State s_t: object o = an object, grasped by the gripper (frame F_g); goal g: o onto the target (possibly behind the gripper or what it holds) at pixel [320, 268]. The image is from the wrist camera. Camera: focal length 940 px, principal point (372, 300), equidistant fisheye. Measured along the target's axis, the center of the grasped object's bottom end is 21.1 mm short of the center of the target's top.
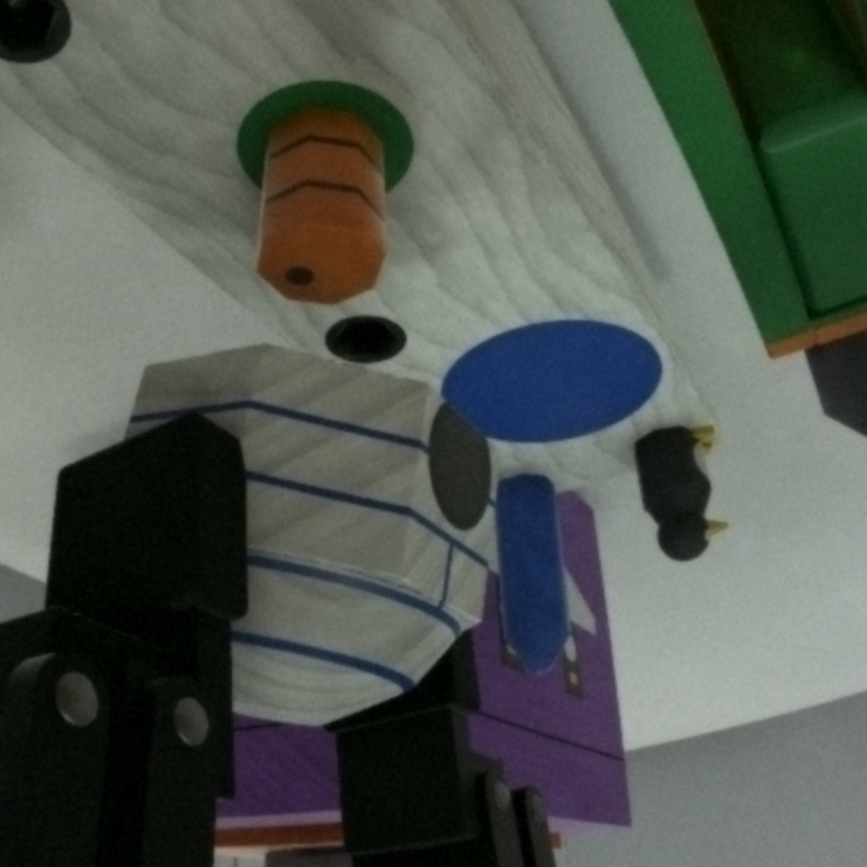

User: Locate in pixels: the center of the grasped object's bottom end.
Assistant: (313, 435)
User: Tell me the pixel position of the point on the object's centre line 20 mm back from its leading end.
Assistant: (278, 610)
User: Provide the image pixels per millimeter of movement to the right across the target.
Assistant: 8.3
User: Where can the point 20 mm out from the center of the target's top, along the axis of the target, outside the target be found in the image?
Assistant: (317, 410)
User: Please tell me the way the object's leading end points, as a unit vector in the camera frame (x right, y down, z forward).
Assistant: [0.15, -0.84, 0.52]
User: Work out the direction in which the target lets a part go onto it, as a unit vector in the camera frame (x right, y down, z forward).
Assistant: [-0.02, -0.78, 0.62]
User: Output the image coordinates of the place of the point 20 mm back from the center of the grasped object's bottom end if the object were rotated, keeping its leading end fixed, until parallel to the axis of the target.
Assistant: (311, 607)
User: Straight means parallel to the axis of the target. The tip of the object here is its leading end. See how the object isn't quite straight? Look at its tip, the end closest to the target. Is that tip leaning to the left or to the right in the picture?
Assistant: Right
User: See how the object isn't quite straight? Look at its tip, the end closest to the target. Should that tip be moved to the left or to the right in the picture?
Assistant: Left
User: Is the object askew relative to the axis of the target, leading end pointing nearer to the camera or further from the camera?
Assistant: nearer
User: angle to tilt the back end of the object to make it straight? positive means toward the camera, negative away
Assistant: +7°
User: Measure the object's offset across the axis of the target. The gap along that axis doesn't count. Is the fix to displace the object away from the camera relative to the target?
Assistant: No
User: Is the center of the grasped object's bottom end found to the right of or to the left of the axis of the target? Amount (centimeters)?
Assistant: 0.03 cm left
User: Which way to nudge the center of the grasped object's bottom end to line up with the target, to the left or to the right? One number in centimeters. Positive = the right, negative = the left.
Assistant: 0.03
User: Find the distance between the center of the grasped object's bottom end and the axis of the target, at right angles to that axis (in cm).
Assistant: 0.35
